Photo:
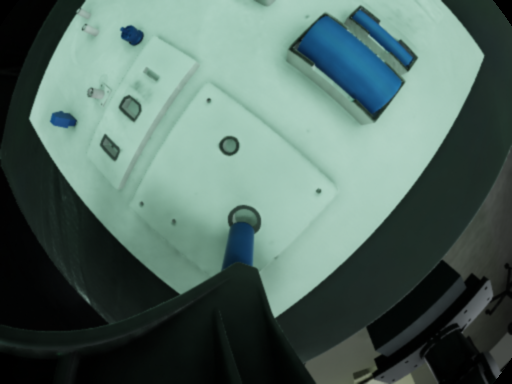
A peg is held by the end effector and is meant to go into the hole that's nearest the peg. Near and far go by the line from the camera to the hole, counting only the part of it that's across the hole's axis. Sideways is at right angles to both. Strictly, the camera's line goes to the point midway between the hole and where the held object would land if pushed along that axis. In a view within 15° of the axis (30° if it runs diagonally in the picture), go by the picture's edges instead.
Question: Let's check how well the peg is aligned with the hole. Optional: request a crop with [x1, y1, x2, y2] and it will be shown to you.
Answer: [180, 170, 280, 270]
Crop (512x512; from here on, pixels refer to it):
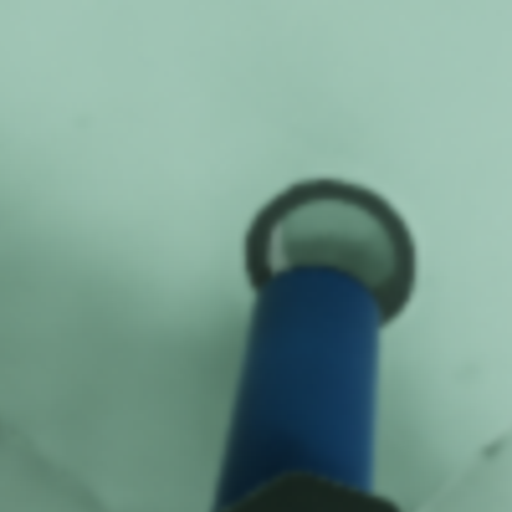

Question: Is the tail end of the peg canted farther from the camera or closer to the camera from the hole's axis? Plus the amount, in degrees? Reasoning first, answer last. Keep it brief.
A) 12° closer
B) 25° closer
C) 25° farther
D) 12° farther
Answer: Leading end at [316, 314]
20 mm back along its center line: [302, 426]
If it were straight, that would be at [286, 389]
The difference has a component of 31.5 px farther from the camera
At about 7.91 px/mm, that's 31.5 / 7.91 = 4.0 mm
Its tail end leans asin(4.0 / 20) = 12° that way, so its leading end points closer to the camera
Answer: D

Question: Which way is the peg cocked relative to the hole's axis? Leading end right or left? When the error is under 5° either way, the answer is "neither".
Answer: left

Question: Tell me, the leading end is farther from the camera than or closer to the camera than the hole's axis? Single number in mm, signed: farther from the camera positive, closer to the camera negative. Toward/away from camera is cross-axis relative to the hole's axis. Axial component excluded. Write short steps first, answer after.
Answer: Leading end at [316, 314], hole at [331, 261]
Gap along the axis ≈ 8.0 mm
Pushed straight in, it lands at [326, 290]
Its miss has a component of 28.1 px farther from the camera
Scale that way ≈ 7.06 px/mm
Offset = 28.1 / 7.06 = 4.0 mm
Answer: 4.0

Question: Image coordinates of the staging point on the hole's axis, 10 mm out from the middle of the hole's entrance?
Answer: [318, 291]

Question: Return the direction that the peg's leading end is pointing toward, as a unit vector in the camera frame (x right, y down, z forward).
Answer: [0.02, -0.46, 0.89]

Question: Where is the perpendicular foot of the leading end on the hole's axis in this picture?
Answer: [321, 285]
